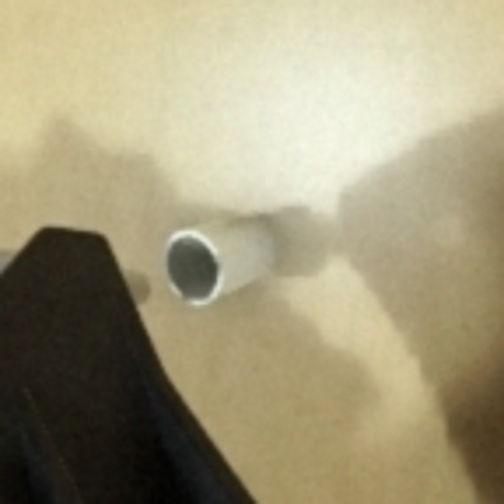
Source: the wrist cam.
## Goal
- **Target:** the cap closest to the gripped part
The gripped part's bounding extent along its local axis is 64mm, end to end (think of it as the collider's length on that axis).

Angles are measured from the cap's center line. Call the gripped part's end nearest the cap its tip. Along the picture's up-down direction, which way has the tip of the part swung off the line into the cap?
Downward

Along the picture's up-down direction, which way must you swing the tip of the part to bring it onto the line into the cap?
Upward

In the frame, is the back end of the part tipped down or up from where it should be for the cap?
up
